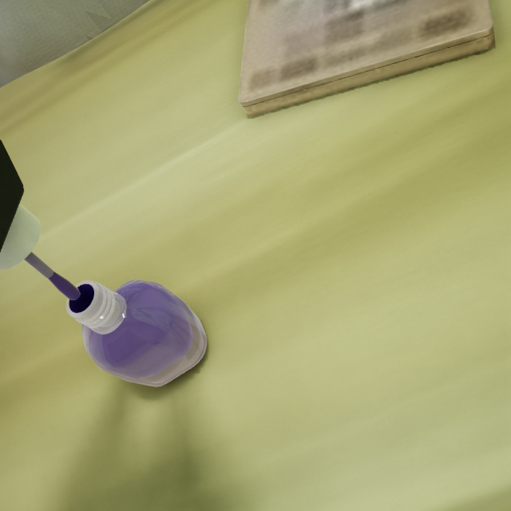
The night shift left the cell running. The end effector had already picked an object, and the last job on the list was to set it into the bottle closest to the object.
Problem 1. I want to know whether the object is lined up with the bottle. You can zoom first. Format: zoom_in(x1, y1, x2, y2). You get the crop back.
zoom_in(0, 230, 140, 370)
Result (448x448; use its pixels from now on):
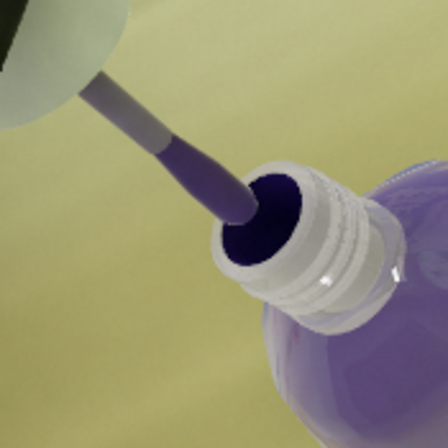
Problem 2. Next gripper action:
Tilt the object's tail end 7.8° toward the bottom of the picture, pivoting on its leading end. Then guide it straight in.
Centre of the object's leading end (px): (243, 211)
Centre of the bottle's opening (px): (260, 218)
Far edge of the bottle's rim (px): (231, 202)
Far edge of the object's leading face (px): (231, 204)
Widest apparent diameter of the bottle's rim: 99 px
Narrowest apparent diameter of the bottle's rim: 66 px
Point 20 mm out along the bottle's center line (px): (102, 128)
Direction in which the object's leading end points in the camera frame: [0.34, 0.55, 0.76]
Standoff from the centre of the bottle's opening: 2 mm
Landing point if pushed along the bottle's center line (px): (259, 220)
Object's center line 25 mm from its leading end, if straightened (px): (36, 94)
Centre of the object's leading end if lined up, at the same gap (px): (245, 209)
